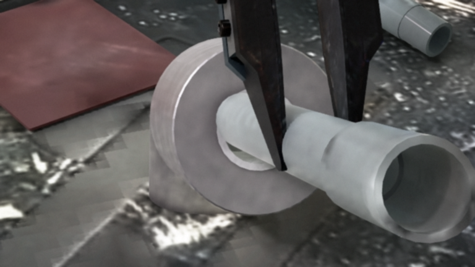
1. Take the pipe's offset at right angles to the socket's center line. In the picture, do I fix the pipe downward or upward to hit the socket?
Fix it downward in the picture.
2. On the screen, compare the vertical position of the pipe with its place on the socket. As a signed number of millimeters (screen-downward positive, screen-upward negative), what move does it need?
+3.8 mm
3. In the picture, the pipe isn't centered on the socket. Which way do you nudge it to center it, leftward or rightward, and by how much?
Rightward, 6.3 mm
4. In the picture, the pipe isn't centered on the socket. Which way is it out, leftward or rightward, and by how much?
Leftward, 6.3 mm
